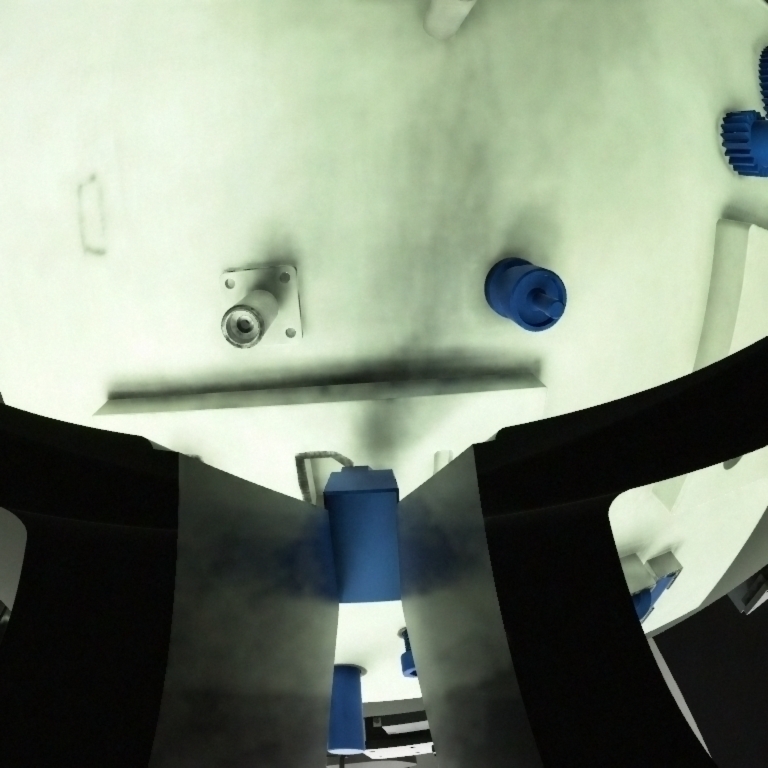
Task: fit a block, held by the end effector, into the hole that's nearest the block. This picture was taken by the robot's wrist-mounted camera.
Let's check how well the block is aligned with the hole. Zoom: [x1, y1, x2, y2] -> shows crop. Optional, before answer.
[190, 380, 470, 660]
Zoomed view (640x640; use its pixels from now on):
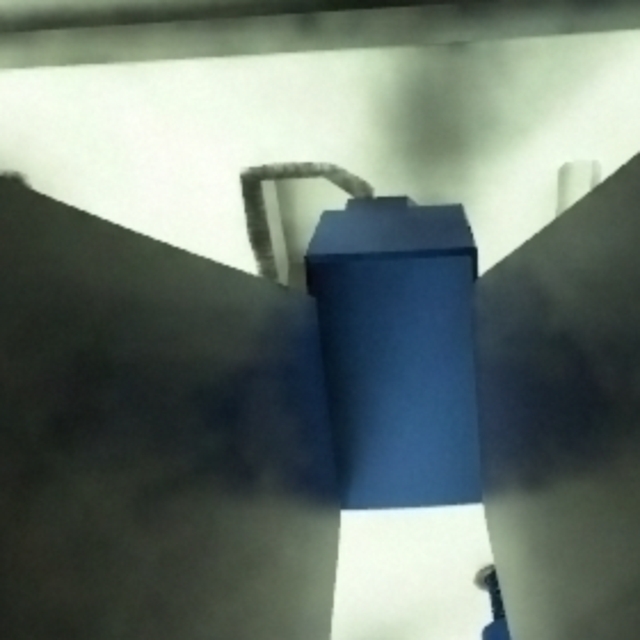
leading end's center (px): (400, 286)
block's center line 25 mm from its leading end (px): (400, 391)
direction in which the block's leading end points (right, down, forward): [-0.05, 0.01, 1.00]
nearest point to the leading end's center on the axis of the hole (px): (314, 315)
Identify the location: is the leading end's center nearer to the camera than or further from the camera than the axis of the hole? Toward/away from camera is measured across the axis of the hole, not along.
nearer
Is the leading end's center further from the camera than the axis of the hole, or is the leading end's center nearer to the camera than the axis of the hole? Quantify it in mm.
nearer, 4.1 mm
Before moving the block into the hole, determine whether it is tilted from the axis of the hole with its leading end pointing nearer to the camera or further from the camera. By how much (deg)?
further, 25 degrees
